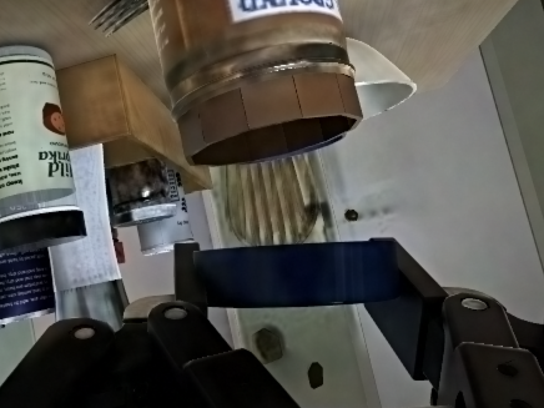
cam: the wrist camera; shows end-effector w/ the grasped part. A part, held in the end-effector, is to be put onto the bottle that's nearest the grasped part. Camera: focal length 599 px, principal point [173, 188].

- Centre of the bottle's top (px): [272, 144]
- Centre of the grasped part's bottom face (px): [291, 246]
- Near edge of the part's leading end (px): [290, 244]
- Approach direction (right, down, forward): [-0.20, -0.97, 0.13]
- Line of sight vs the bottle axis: 80 deg
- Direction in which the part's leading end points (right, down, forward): [-0.05, -0.99, 0.13]
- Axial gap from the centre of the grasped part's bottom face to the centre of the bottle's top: 26 mm
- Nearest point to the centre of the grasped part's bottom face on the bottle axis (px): [295, 246]
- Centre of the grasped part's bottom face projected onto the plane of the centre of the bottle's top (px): [269, 149]
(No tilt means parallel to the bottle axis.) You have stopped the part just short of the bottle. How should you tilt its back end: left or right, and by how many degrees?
Right, 9°
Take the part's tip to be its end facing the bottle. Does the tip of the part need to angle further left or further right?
Further left
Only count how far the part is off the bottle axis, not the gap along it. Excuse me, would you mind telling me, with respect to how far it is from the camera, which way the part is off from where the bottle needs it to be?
Too far from the camera
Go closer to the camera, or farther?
Closer.
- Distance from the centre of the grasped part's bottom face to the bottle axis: 8 mm
